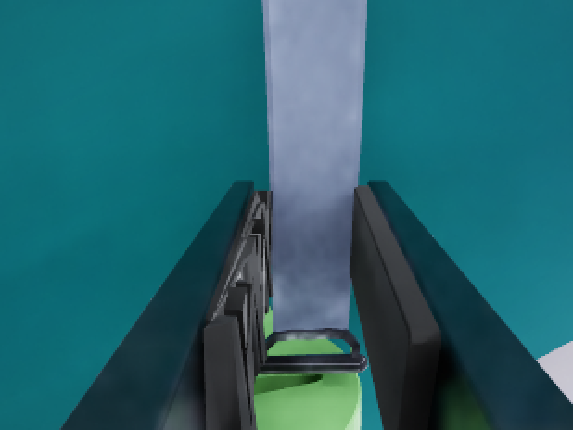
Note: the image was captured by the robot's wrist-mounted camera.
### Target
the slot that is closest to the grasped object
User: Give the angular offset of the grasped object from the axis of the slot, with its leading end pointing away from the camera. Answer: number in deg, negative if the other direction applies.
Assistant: -1
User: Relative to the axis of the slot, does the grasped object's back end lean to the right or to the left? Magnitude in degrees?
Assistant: 0 degrees
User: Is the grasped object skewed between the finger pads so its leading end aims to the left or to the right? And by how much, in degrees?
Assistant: 2 degrees right
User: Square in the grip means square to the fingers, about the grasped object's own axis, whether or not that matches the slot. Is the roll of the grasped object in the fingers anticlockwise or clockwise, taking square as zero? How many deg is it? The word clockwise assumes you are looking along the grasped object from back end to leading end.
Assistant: 1 degree clockwise
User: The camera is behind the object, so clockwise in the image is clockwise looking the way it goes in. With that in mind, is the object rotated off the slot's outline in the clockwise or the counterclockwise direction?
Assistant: It's rotated off in the clockwise direction.
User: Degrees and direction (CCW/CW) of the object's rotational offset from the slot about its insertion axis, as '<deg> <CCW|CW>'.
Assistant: 13 CW
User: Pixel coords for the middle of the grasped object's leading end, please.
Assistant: (309, 372)
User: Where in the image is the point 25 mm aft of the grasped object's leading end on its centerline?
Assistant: (304, 279)
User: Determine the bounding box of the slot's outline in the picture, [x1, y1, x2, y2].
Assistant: [202, 368, 322, 403]
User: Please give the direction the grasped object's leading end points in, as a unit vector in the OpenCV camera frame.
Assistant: [0.04, 0.91, 0.40]
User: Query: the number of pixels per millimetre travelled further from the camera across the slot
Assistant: 3.1
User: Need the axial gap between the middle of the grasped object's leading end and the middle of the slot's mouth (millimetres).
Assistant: 3.0
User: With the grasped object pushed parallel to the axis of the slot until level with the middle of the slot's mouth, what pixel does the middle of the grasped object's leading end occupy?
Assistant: (309, 382)
